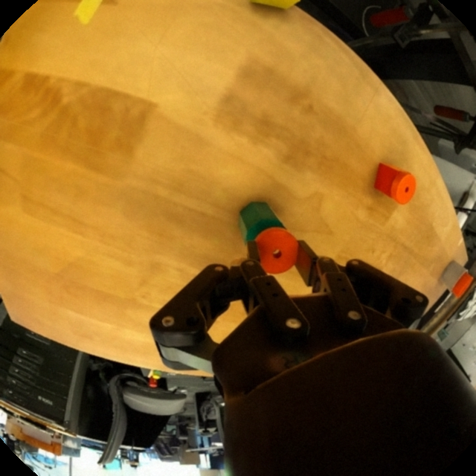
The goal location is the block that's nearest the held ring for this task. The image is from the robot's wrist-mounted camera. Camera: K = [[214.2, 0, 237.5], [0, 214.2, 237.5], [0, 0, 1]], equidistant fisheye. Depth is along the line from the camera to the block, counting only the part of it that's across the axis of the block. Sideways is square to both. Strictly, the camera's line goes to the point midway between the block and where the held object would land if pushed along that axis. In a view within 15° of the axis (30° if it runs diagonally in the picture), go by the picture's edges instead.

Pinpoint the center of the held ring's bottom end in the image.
[274, 248]
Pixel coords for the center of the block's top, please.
[266, 238]
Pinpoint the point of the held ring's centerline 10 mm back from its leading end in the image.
[277, 253]
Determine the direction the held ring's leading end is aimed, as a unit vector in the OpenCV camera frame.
[-0.03, -0.33, 0.94]
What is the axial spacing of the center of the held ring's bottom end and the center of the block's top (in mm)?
17.6
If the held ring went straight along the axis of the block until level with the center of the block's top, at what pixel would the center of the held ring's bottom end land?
[268, 237]
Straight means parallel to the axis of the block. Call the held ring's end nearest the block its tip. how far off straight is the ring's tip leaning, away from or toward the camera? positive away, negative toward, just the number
+16°
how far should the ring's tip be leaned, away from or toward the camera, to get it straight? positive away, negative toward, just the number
-16°
